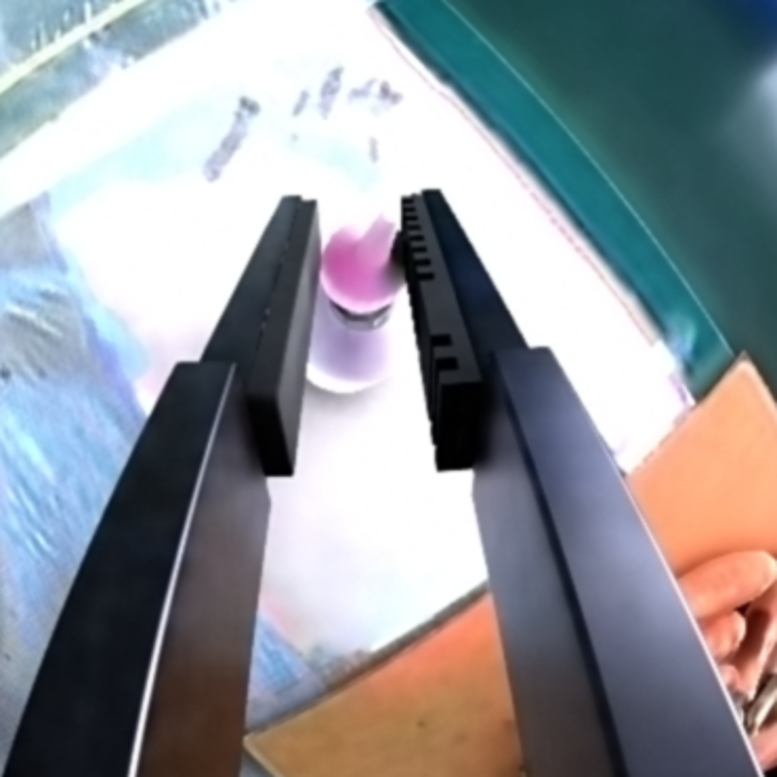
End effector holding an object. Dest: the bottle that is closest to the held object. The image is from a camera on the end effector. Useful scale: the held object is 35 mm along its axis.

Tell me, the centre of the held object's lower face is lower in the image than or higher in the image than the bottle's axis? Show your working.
Lower end at (361,271), bottle at (362,292)
Gap along the axis ≈ 2.5 mm
Pushed straight on, it lands at (361,274)
Its miss has a component of 17.7 px up in the image
Scale that way ≈ 4.82 px/mm
Offset = 17.7 / 4.82 = 3.7 mm
Final answer: higher

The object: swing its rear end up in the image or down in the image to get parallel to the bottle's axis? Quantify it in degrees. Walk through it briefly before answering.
Lower end at (361,271)
30 mm back along its center line: (382,224)
If it were straight, that would be at (362,212)
The difference has a component of 10.6 px down in the image
At about 6.46 px/mm, that's 10.6 / 6.46 = 1.6 mm
Its rear end leans asin(1.6 / 30) = 3° that way, so its lower end points up in the image
Final answer: 3° up

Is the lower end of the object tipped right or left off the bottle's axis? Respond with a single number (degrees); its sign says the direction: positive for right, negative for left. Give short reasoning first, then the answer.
Lower end at (361,271)
30 mm back along its center line: (382,224)
If it were straight, that would be at (362,212)
The difference has a component of 20.1 px right
At about 6.98 px/mm, that's 20.1 / 6.98 = 2.9 mm
Its rear end leans asin(2.9 / 30) = 6° that way, so its lower end points left
Final answer: -6

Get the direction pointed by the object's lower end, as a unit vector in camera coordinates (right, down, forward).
[-0.14, 0.23, 0.96]

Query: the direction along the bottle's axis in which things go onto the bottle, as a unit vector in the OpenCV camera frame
[-0.04, 0.28, 0.96]
